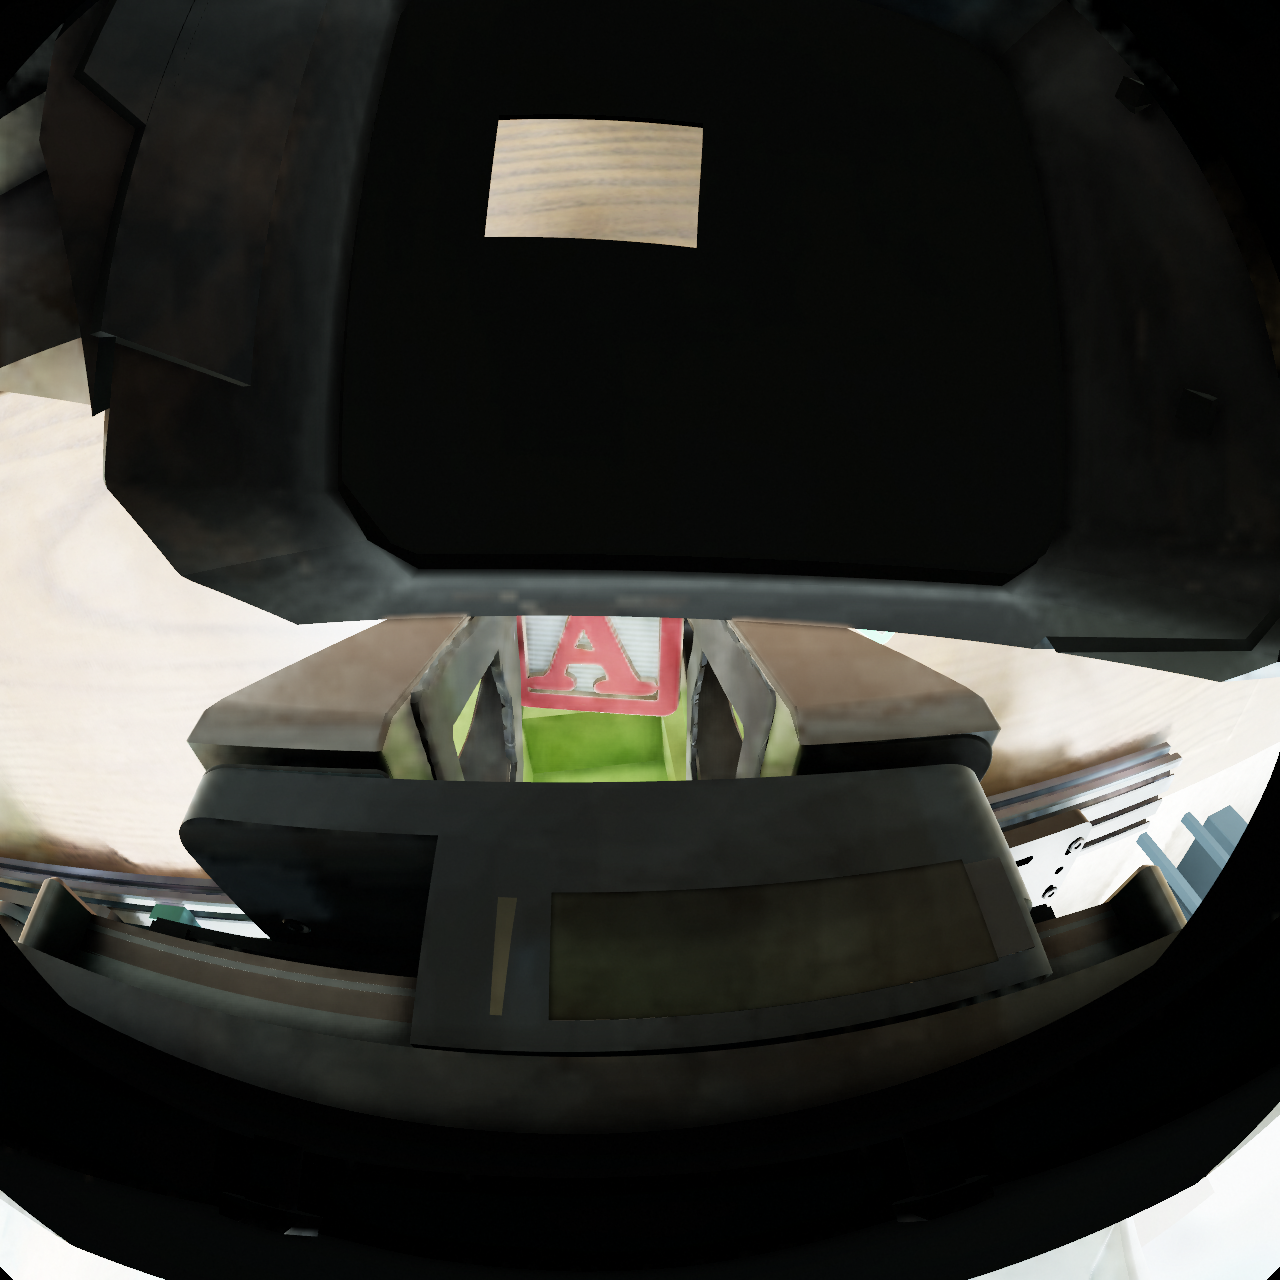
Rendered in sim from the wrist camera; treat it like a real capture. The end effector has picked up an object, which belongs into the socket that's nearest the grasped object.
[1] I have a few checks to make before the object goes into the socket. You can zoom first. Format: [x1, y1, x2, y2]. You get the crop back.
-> [430, 480, 820, 870]
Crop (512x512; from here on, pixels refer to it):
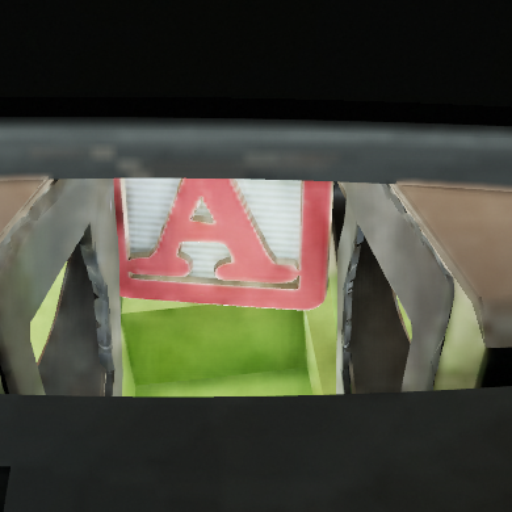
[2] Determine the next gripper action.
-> Swing the object's rear end 5° left, pivoting on its leading end. Turn it 10° counterclockwise, as seen from its rear end. Move the object 5 mm left and 2 mm to the far side. Then push it straight in.
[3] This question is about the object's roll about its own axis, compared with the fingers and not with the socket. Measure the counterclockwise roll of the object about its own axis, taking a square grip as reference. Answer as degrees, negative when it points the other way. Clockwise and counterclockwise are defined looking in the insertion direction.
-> -8
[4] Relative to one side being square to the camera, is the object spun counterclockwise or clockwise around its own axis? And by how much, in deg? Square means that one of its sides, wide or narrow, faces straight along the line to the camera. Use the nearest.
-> Clockwise, 8°
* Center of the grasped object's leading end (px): (229, 246)
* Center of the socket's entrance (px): (212, 364)
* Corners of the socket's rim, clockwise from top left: (118, 313), (302, 293), (329, 424), (104, 448)
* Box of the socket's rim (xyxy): [104, 293, 329, 448]
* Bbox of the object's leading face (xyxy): [109, 194, 330, 313]
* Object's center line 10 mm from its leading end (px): (229, 187)
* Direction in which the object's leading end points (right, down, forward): [-0.01, 0.87, 0.49]
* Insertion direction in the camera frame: [0.08, 0.87, 0.49]
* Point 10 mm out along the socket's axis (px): (204, 317)
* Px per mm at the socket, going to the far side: 3.8
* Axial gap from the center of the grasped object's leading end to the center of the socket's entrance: 24 mm
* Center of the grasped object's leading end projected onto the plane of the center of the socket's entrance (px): (245, 368)
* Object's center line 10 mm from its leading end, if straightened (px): (222, 187)
